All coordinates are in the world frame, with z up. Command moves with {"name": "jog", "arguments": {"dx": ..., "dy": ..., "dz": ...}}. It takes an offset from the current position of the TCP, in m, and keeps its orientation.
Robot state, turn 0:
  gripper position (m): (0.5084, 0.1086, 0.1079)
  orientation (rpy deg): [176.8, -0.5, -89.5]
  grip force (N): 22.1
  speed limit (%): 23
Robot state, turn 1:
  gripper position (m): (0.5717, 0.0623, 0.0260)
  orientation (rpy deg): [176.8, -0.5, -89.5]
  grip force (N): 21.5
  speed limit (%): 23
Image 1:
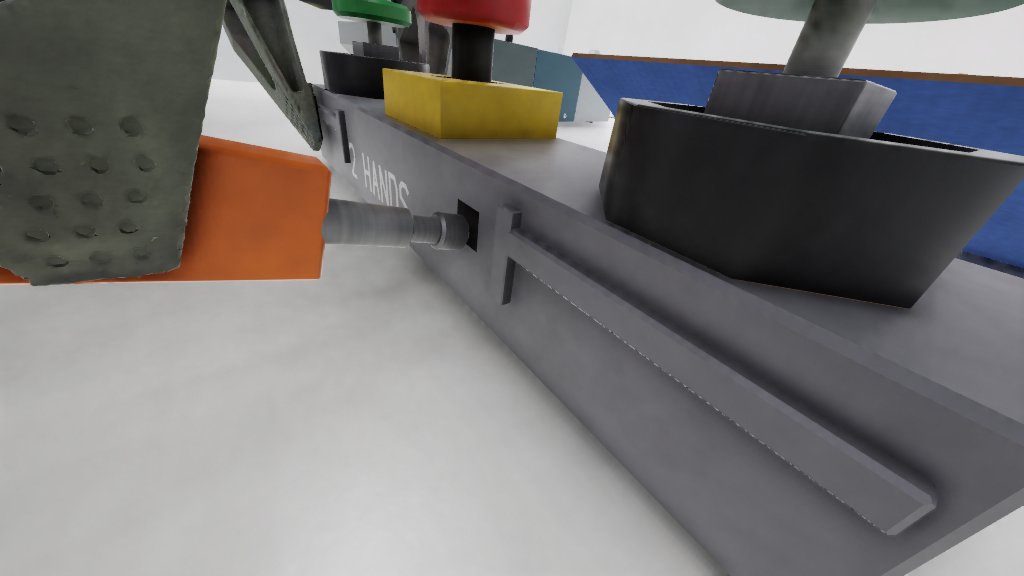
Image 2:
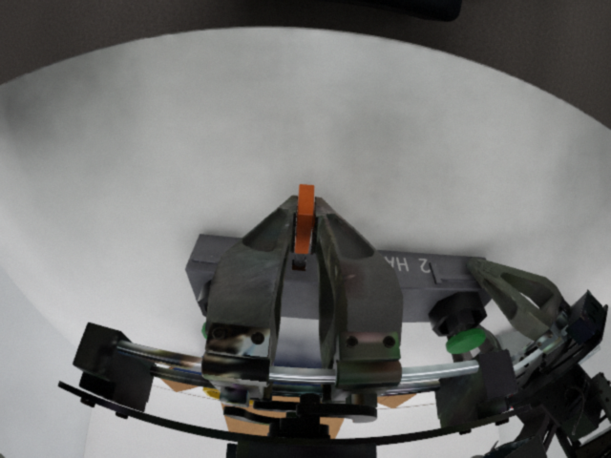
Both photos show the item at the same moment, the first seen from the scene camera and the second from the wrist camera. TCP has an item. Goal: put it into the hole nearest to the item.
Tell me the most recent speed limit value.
23%
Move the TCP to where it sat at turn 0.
{"name": "jog", "arguments": {"dx": -0.0633, "dy": 0.0463, "dz": 0.0819}}
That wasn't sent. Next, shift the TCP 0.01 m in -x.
{"name": "jog", "arguments": {"dx": -0.0100, "dy": 0.0000, "dz": 0.0000}}
